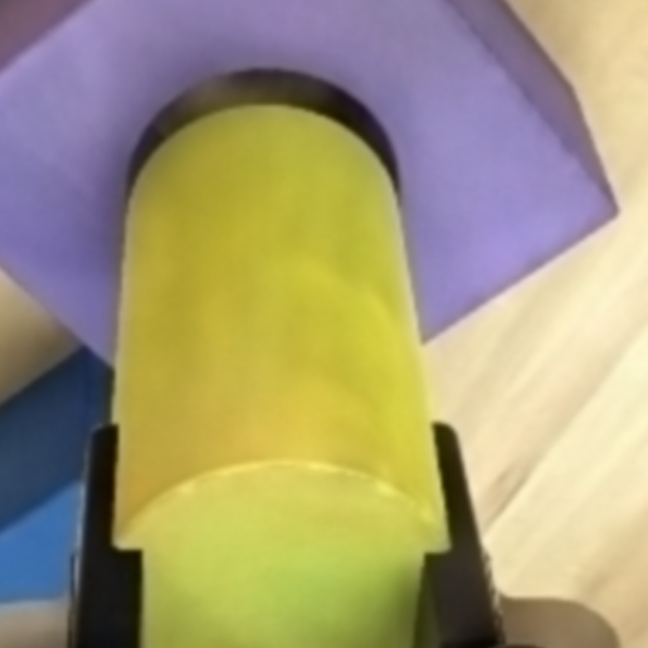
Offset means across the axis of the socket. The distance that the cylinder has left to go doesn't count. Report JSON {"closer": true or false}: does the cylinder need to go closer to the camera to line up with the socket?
{"closer": true}
